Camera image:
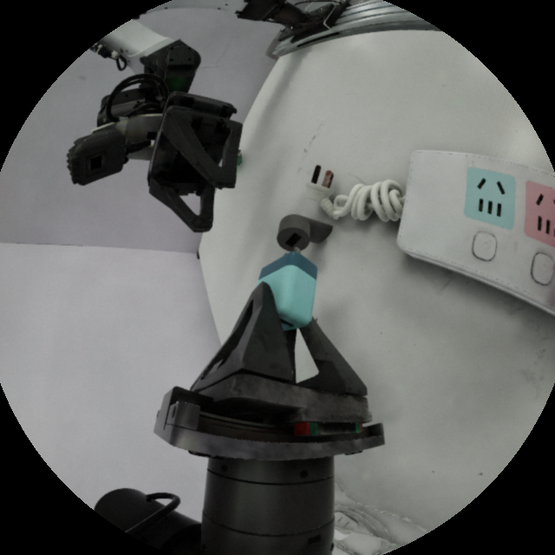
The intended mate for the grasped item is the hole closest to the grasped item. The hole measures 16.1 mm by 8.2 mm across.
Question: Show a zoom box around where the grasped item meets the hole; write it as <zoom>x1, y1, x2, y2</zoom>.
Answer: <zoom>210, 170, 350, 310</zoom>
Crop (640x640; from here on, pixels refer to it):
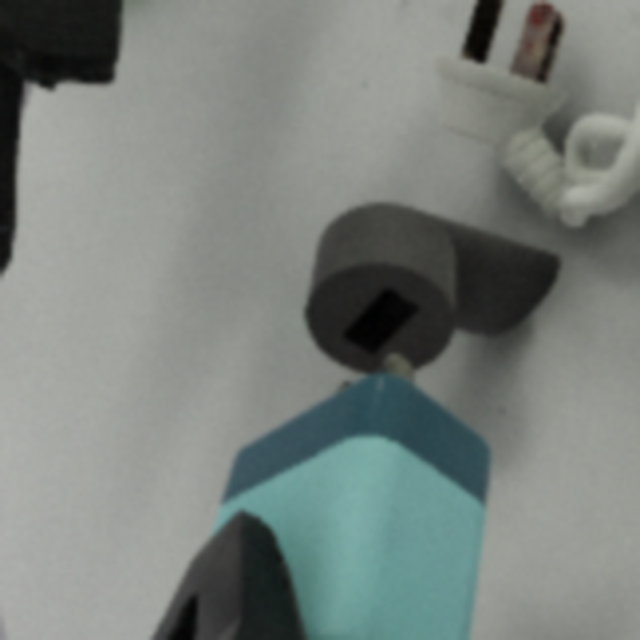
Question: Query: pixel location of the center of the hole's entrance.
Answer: [380, 322]
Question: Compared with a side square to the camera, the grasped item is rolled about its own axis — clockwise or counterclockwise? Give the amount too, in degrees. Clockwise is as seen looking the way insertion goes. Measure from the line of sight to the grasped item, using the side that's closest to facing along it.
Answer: 35 degrees clockwise
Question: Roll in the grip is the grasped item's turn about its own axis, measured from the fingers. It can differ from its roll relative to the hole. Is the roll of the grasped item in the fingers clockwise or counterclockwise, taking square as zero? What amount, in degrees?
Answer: 6 degrees clockwise
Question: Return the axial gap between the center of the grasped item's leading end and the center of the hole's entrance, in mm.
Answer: 25.0
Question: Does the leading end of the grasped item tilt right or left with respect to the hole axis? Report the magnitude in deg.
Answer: 5 degrees right
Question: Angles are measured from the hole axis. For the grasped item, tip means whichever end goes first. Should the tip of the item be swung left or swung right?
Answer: It should be swung left.
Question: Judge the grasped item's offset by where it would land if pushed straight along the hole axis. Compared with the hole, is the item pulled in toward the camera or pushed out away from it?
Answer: Pulled in
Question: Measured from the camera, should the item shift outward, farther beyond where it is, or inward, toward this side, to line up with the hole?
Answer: Outward
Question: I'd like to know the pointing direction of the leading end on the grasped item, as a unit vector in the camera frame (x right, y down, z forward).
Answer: [0.20, -0.83, 0.52]
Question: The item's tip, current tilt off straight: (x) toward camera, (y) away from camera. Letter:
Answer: x
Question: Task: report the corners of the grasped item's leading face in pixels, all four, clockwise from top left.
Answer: [338, 381], [393, 349], [415, 366], [359, 396]
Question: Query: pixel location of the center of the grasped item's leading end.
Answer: [375, 373]
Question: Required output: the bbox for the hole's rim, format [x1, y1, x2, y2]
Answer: [340, 287, 420, 355]
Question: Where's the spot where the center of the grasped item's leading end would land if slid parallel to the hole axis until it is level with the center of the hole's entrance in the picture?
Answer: [384, 284]
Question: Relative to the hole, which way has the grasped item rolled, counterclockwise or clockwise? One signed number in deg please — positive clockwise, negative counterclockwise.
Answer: +9
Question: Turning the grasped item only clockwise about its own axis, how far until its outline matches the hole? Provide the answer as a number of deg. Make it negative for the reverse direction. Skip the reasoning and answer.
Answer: -9
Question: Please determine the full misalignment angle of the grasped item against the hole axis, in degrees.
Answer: 8
